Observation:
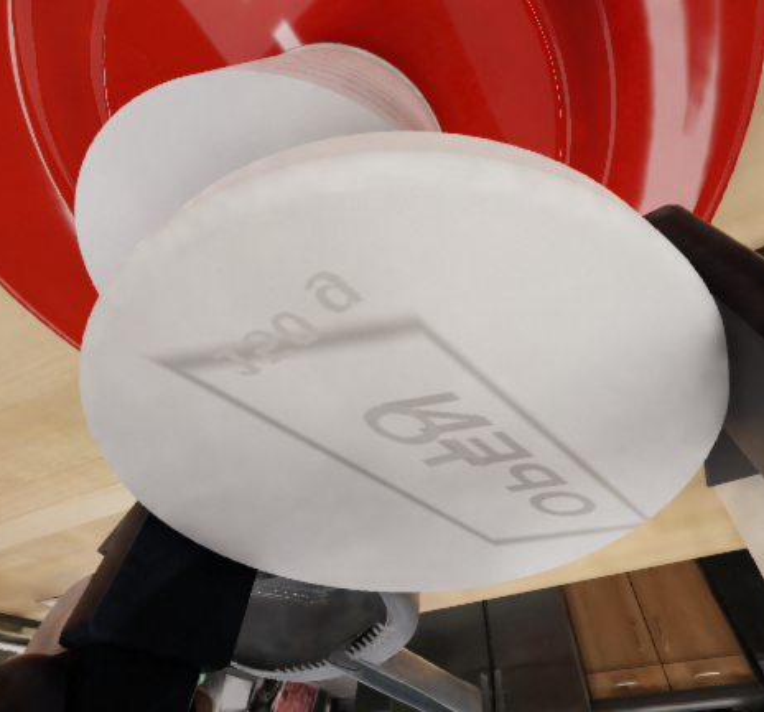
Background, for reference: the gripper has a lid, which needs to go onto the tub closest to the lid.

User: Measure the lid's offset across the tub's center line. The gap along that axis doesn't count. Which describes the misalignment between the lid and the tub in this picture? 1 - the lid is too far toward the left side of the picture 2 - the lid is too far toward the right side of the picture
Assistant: 2

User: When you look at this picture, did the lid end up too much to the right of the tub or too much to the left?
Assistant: right
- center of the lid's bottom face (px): (416, 426)
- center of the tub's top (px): (293, 298)
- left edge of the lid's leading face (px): (121, 376)
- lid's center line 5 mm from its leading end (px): (416, 454)
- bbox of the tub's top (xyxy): [74, 69, 479, 419]
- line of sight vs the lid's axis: 49.2°
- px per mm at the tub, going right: 5.3
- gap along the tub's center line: 29 mm
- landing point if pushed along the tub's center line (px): (415, 317)
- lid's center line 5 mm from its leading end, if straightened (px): (416, 454)
